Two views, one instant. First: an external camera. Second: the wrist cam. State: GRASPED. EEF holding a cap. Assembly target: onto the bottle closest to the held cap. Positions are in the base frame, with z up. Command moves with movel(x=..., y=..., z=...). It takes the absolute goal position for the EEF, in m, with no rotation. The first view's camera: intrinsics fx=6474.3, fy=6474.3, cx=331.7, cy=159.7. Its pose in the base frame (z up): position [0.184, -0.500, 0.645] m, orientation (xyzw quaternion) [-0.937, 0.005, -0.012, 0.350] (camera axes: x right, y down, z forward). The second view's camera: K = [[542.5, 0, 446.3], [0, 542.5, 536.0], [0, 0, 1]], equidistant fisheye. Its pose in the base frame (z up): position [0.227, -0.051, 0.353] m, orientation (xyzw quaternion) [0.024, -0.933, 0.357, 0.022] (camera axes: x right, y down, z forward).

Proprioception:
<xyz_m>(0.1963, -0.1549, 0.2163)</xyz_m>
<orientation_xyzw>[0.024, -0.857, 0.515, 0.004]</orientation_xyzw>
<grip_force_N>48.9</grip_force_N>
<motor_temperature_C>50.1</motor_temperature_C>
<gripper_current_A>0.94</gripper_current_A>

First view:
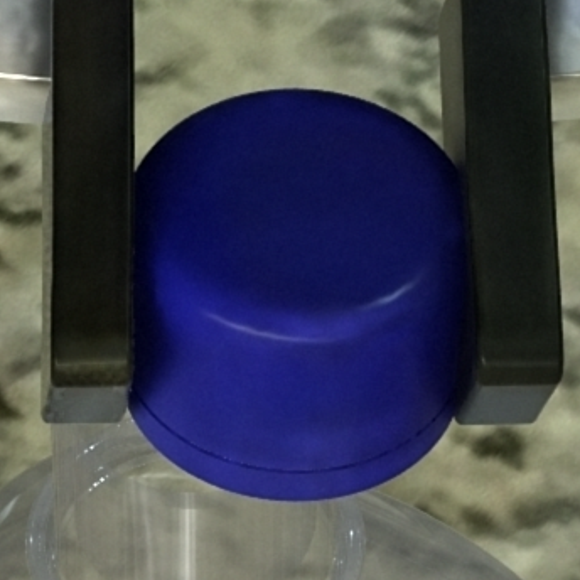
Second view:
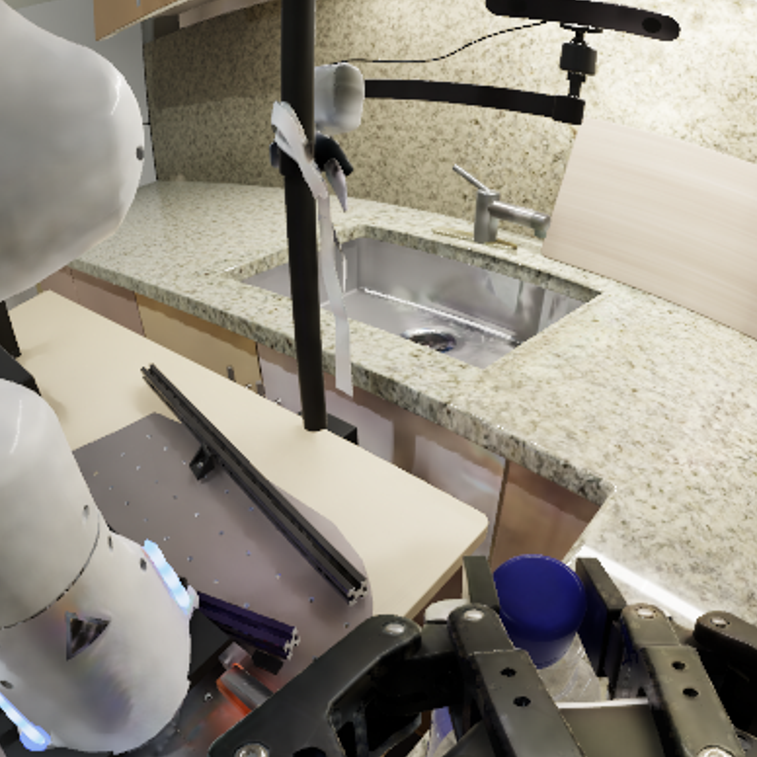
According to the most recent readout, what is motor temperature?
50.1 C
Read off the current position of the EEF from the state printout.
(0.1963, -0.1549, 0.2163)
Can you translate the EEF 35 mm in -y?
movel(x=0.1963, y=-0.1899, z=0.2163)
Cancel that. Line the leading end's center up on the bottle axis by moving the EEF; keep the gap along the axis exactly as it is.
movel(x=0.1879, y=-0.1547, z=0.2163)
